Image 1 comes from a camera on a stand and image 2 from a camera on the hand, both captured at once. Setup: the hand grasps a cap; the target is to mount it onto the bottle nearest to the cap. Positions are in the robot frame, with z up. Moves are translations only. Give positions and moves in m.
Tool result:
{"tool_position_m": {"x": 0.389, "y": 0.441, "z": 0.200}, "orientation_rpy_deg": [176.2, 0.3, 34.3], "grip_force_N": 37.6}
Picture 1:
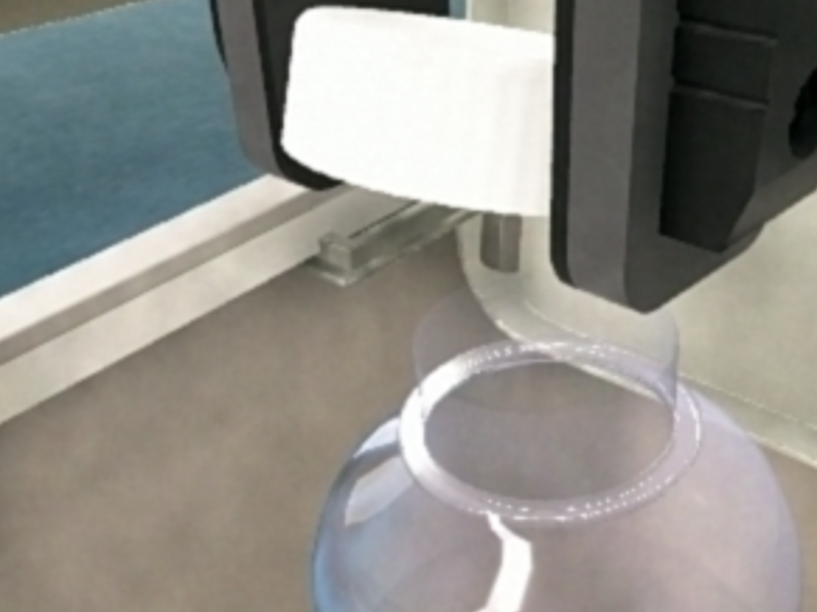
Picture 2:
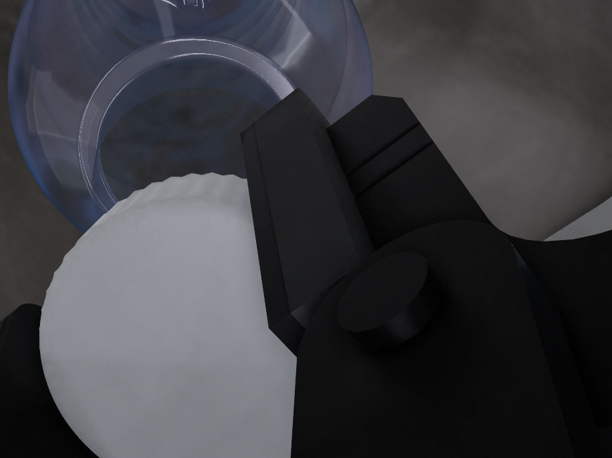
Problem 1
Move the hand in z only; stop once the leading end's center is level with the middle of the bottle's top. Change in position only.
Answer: {"x": 0.000, "y": 0.000, "z": -0.028}
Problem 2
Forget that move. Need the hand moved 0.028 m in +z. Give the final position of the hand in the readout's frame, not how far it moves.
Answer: {"x": 0.389, "y": 0.441, "z": 0.228}
